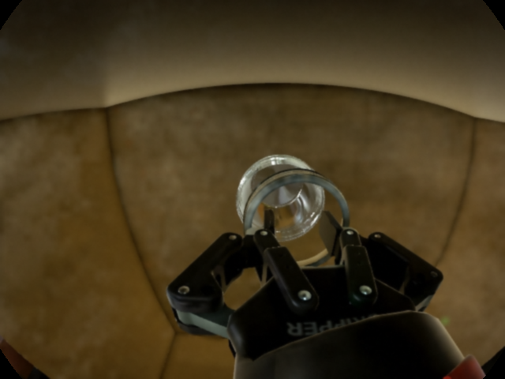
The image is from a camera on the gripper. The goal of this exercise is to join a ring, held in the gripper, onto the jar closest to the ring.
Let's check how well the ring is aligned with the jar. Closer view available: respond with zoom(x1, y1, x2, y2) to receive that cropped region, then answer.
zoom(210, 110, 390, 290)
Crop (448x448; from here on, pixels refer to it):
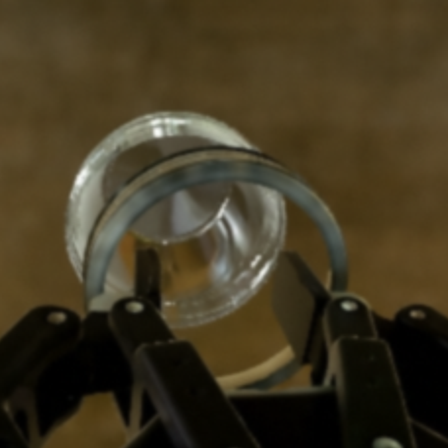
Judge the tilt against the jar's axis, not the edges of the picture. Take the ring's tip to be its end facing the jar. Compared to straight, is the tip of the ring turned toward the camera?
No
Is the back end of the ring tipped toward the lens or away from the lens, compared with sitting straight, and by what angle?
Toward the lens, 5°
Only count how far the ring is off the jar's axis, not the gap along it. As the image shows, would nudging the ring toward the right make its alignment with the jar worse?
Yes
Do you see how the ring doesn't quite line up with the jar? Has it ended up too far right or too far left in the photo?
It's ended up too far right.
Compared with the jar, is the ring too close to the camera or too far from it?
Too far
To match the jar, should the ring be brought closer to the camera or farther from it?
Closer
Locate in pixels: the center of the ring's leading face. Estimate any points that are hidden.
(213, 274)
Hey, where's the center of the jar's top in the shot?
(179, 236)
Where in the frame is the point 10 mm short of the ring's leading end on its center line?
(218, 287)
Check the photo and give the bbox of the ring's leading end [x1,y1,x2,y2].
[83, 145, 334, 380]
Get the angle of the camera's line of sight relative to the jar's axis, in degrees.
25
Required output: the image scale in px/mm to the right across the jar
2.7
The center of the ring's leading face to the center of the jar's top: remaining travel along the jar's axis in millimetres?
21.4 mm
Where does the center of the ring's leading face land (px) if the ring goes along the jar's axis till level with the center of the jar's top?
(204, 247)
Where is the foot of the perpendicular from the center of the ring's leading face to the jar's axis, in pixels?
(184, 263)
